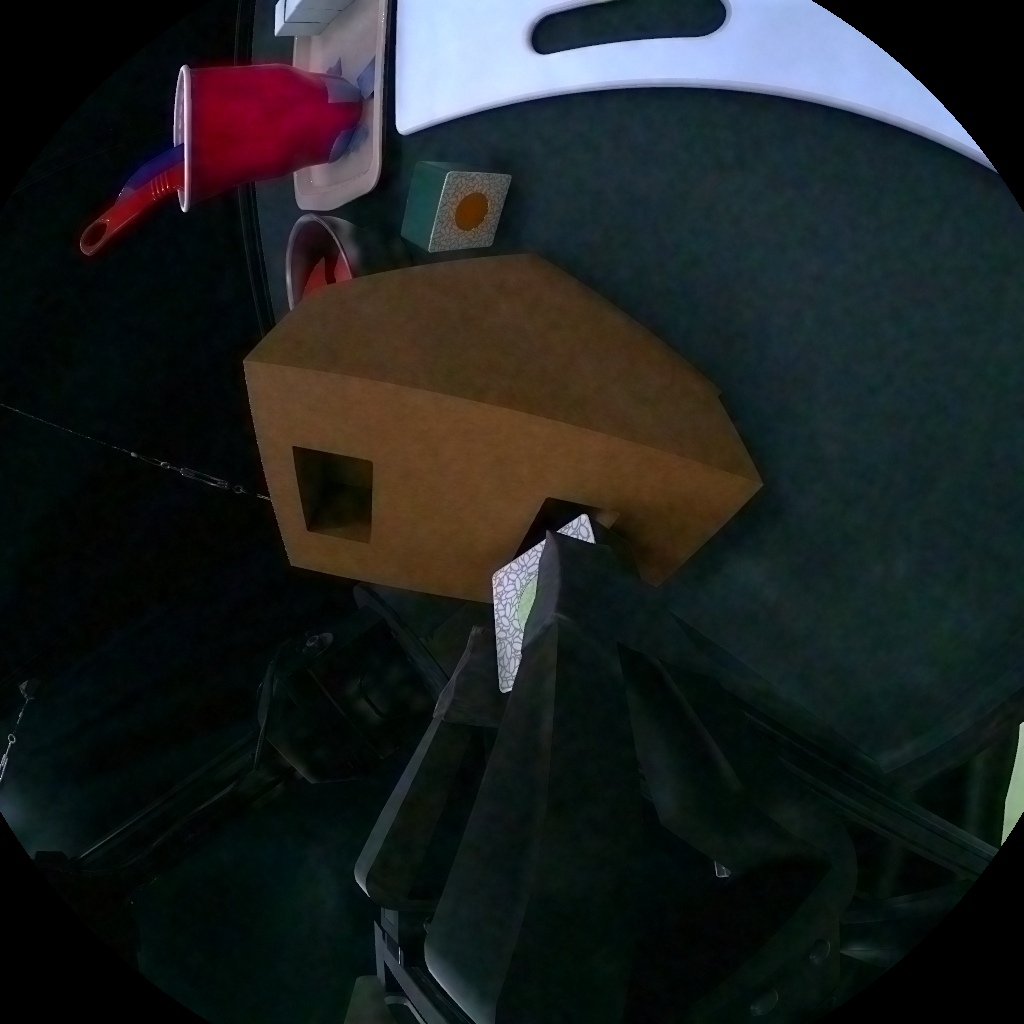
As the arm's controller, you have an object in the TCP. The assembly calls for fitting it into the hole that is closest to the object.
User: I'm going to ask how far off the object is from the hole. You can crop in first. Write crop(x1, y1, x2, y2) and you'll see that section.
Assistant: crop(470, 430, 660, 620)
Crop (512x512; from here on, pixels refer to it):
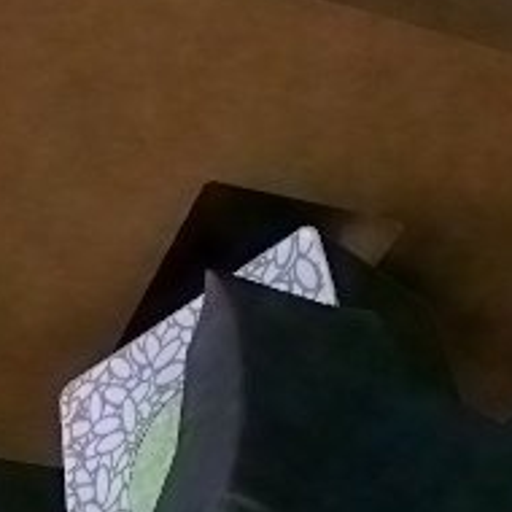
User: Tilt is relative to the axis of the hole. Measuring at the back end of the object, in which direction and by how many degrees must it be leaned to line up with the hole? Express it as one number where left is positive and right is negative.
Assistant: +6.2°
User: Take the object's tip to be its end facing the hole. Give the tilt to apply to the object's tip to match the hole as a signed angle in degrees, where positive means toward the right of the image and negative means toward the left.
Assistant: +6.2°
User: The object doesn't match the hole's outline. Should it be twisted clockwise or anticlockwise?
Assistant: anticlockwise
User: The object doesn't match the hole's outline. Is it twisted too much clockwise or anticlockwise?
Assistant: clockwise
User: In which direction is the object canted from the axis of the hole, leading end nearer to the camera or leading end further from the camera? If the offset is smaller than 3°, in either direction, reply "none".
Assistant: none
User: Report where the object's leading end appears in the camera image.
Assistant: (241, 344)
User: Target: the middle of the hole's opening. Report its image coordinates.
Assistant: (241, 306)
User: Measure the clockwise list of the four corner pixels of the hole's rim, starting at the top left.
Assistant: (206, 179), (408, 223), (267, 401), (99, 374)
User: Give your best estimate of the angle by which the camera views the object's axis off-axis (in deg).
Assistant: 56.2
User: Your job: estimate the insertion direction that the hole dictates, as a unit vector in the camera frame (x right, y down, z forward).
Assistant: [0.02, -0.78, 0.63]
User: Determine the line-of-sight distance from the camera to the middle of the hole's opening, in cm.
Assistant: 12.2 cm
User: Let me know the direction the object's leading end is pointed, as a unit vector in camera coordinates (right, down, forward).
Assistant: [-0.08, -0.75, 0.66]
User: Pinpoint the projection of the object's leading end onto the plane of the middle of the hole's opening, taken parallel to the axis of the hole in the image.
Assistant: (239, 306)
